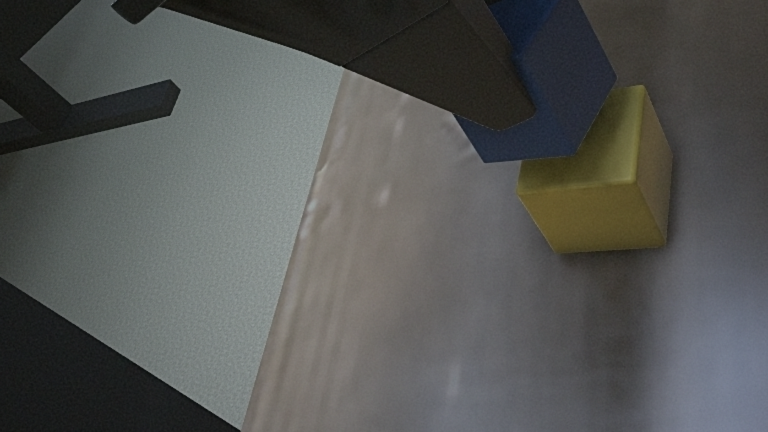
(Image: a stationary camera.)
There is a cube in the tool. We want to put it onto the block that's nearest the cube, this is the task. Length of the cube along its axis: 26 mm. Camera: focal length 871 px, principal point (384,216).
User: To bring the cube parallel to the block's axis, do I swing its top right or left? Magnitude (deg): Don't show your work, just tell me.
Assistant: right, 1°

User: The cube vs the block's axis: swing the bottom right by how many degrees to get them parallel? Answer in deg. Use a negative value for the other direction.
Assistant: -1

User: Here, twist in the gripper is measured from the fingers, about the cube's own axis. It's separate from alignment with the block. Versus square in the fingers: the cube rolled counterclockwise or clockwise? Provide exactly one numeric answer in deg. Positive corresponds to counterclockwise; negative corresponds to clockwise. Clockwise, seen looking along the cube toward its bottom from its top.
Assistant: -13

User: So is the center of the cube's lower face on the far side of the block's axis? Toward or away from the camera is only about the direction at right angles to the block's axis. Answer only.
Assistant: yes

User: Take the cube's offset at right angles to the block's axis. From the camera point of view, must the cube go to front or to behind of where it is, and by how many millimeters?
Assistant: To front, 0.9 mm

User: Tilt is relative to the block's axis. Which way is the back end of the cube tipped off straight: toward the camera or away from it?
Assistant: The back end is tipped away from the camera.

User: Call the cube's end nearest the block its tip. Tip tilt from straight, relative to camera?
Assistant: 15° toward the camera.

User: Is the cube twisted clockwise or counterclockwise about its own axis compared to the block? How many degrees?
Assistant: clockwise, 12°

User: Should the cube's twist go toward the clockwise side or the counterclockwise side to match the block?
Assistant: counterclockwise
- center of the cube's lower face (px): (550,122)
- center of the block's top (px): (579,137)
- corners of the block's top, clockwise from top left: (530,99), (645,81), (635,181), (513,193)
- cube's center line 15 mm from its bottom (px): (520,68)
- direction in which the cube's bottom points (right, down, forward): [0.52, 0.70, 0.48]
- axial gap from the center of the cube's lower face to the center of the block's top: 7.7 mm
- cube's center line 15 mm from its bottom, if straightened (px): (526,77)
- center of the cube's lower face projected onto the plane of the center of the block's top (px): (562,143)
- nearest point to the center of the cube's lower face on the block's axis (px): (567,116)
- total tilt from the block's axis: 15°
